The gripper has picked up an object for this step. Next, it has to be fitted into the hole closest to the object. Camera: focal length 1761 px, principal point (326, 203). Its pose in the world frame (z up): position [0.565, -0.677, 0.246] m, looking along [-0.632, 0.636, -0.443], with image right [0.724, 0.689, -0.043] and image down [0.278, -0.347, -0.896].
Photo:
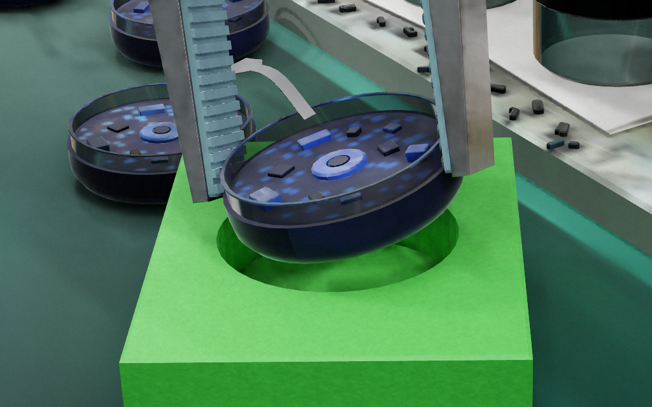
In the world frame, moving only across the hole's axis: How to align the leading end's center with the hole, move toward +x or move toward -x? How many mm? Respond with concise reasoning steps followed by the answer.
Move to the right ≈ -4.5 mm, along [0.72, 0.70, 0.00]
Move further from the camera ≈ 2.5 mm, along [-0.70, 0.72, 0.00]
x: -4.5 × 0.72 + 2.5 × -0.7 = -5.0 mm
=> -x, 5.0 mm
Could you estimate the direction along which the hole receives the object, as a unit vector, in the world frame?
[0.00, 0.00, -1.00]
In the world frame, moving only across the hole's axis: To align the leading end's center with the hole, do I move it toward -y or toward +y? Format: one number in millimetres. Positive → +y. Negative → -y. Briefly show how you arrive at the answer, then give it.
Move to the right ≈ -4.5 mm, along [0.72, 0.70, 0.00]
Move further from the camera ≈ 2.5 mm, along [-0.70, 0.72, 0.00]
y: -4.5 × 0.7 + 2.5 × 0.72 = -1.4 mm
=> -1.4
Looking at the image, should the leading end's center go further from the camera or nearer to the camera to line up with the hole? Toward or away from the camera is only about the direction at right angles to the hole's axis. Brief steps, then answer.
Leading end at (352, 210), hole at (337, 232)
Gap along the axis ≈ 7.9 mm
Pushed straight in, it lands at (353, 236)
Its miss has a component of 4.1 px nearer to the camera
Scale that way ≈ 1.66 px/mm
Offset = 4.1 / 1.66 = 2.5 mm
=> Further
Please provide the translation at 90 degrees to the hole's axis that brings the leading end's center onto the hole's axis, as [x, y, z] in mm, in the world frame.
[-4.9, -1.4, 0.0]
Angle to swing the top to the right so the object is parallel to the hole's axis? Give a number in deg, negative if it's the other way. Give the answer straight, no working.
13
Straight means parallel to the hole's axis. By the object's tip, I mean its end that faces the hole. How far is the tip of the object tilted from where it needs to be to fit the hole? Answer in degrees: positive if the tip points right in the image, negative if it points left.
+13°
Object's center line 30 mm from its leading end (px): (324, 113)
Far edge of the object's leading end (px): (350, 164)
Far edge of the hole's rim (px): (335, 180)
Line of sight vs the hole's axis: 63 degrees
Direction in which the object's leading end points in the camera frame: [0.26, 0.87, 0.43]
